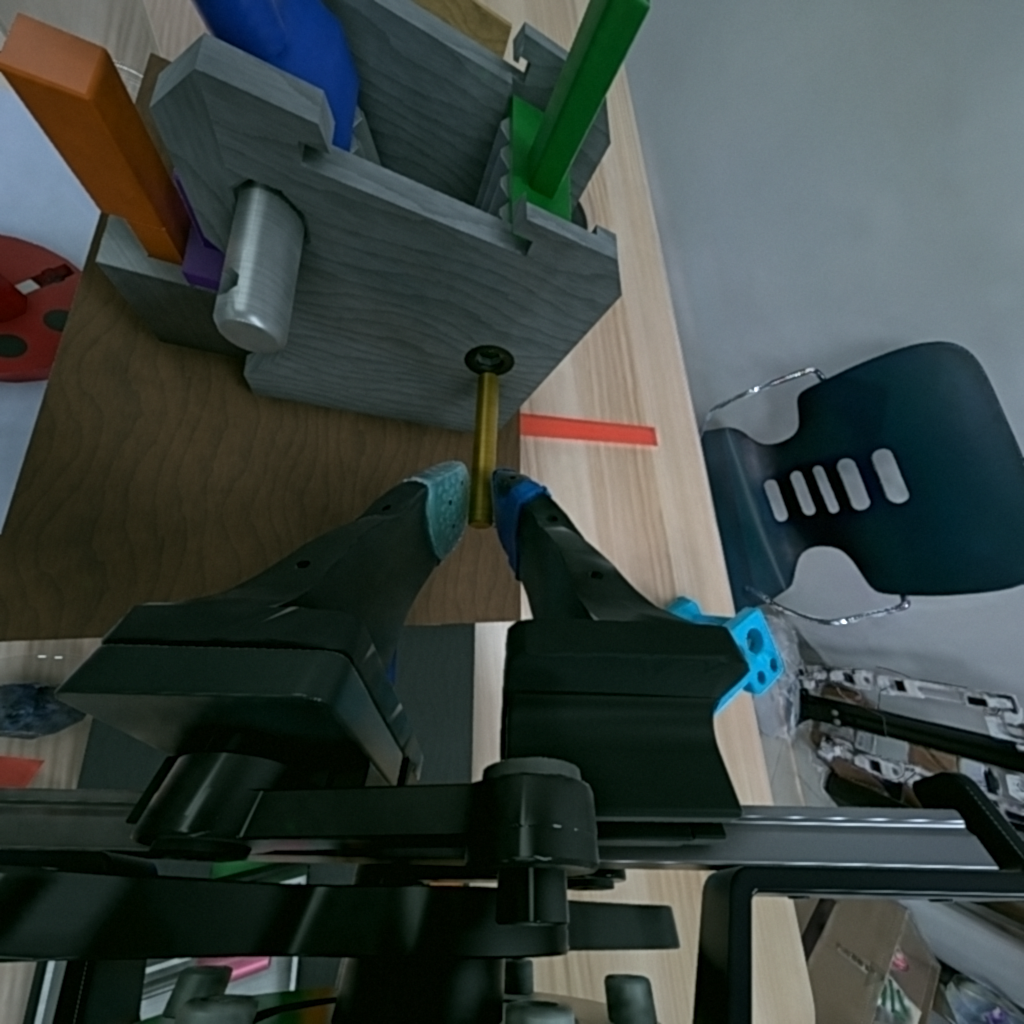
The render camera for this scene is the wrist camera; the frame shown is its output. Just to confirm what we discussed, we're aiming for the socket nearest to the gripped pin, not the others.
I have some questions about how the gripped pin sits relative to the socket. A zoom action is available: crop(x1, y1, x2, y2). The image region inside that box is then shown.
crop(420, 310, 570, 460)
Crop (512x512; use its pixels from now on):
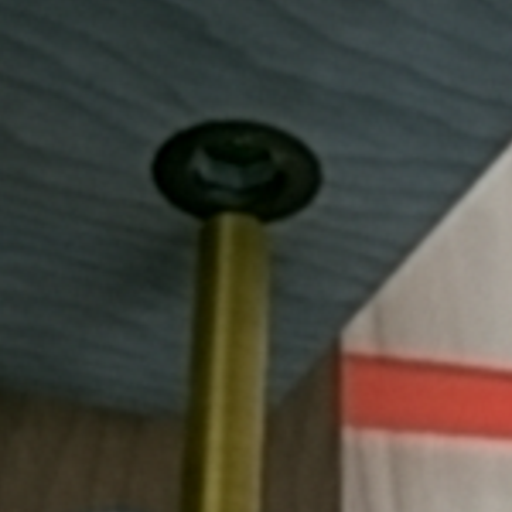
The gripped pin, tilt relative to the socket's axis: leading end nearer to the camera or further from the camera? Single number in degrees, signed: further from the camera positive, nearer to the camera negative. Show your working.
If it were straight, the gripped pin would be seen about 57° from end-on
It's seen about 47° from end-on
Its rear end leans 57 - 47 = 10° nearer to the camera, so its leading end points further from the camera
So: +10
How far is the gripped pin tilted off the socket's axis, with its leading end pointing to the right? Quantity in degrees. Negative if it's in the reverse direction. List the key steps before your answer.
Leading end at (234, 236)
30 mm back along its center line: (220, 466)
If it were straight, that would be at (223, 488)
The difference has a component of 3.8 px to the left
At about 9.6 px/mm, that's 3.8 / 9.6 = 0.4 mm
Its rear end leans asin(0.4 / 30) = 1° that way, so its leading end points to the right
So: +1
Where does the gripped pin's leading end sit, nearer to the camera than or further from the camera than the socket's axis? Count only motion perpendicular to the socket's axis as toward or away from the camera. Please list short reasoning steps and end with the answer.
Leading end at (234, 236), socket at (237, 175)
Gap along the axis ≈ 1.1 mm
Pushed straight in, it lands at (234, 227)
Its miss has a component of 52.2 px further from the camera
Scale that way ≈ 5.6 px/mm
Offset = 52.2 / 5.6 = 9.3 mm
So: further
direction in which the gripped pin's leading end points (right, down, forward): [0.02, -0.93, 0.37]
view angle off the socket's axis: 55°
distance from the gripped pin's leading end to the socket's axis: 9.3 mm
